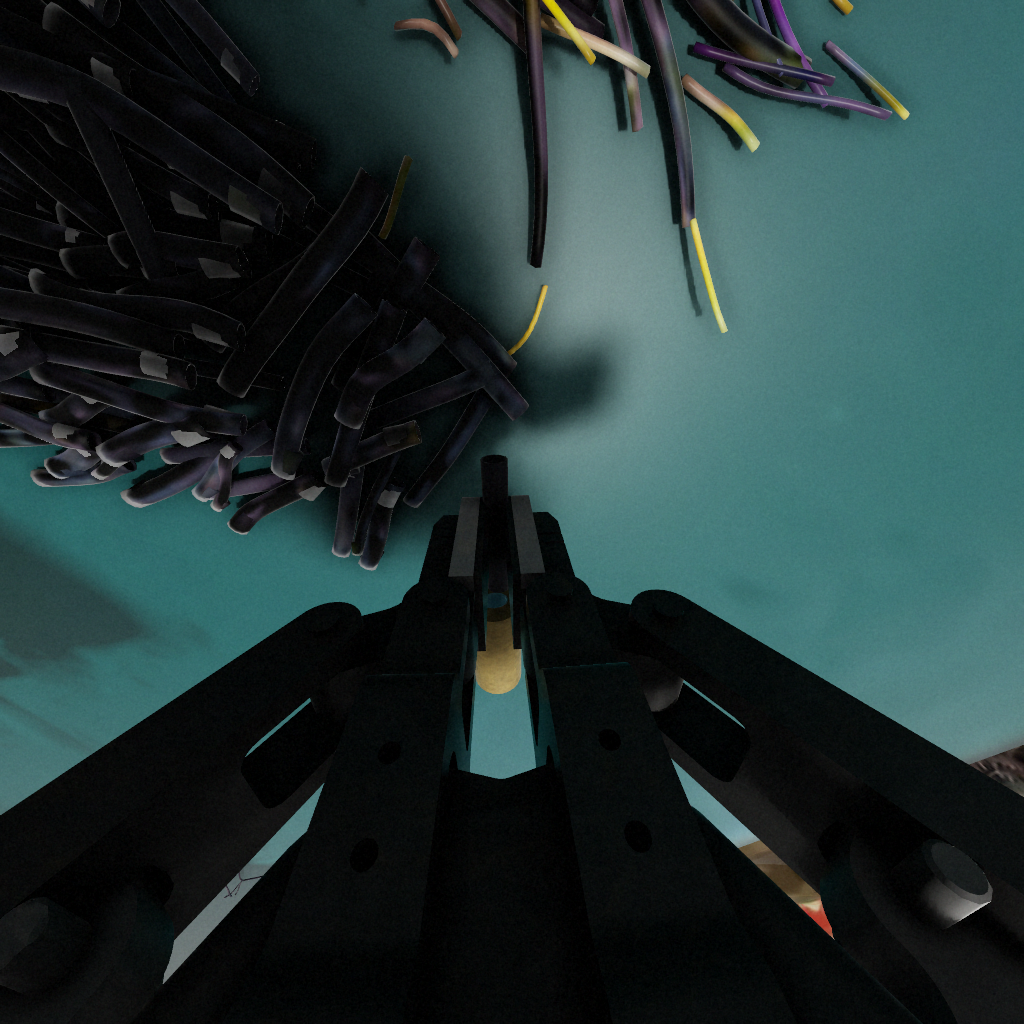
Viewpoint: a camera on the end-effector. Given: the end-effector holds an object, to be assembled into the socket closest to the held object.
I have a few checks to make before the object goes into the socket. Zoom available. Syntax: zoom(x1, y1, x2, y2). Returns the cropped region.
zoom(400, 530, 530, 660)
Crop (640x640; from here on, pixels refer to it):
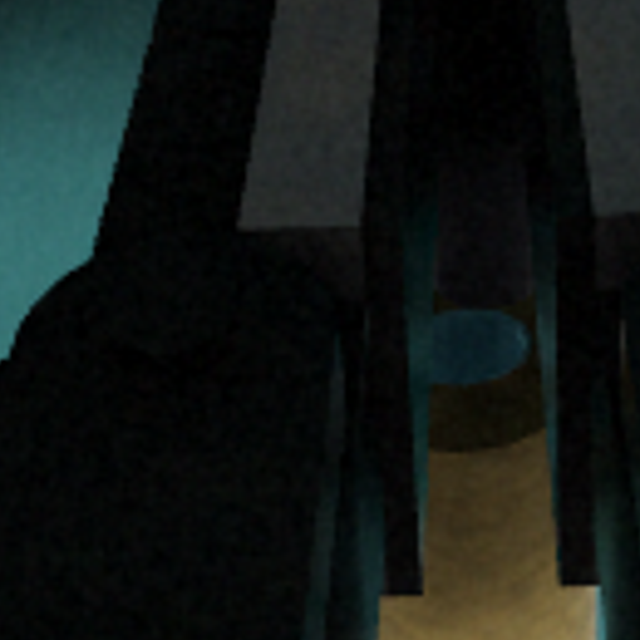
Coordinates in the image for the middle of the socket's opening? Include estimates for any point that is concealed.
(463, 346)
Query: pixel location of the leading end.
(485, 282)
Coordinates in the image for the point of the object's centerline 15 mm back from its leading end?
(479, 119)
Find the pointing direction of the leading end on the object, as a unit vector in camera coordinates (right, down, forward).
[0.00, 0.78, 0.62]
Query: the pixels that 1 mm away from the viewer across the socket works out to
11.0
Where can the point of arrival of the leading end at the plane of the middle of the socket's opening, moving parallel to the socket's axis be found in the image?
(489, 369)
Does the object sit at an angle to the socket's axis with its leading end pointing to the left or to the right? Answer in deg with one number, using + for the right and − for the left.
-0.3
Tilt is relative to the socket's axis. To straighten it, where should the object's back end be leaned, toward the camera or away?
It should be leaned away from the camera.
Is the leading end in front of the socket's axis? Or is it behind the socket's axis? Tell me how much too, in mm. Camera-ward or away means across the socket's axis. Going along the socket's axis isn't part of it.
2.2 mm in front
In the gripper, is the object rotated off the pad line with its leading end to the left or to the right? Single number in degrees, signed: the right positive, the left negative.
0.0
